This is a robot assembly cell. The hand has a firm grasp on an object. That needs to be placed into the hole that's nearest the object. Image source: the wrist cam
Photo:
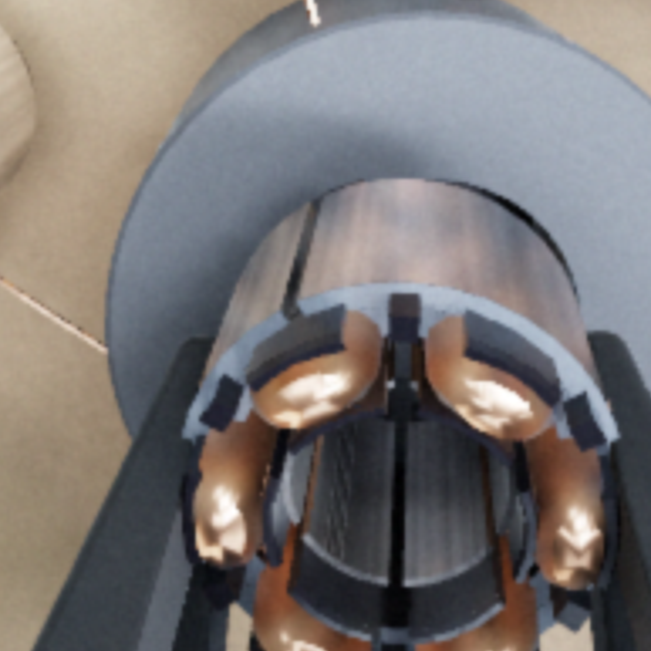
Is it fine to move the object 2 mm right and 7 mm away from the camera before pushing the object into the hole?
No. Tilt the object's tail end 7° right and 3° towards the camera, pivoting on its leading end. Then make that move, and guide it straight in.

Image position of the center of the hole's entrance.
(426, 329)

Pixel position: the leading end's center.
(404, 322)

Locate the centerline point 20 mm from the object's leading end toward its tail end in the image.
(401, 429)

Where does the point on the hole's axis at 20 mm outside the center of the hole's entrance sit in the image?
(448, 412)

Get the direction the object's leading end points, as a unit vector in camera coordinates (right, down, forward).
[0.06, -0.24, 0.97]

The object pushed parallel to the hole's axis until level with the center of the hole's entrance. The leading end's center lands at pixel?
(395, 280)
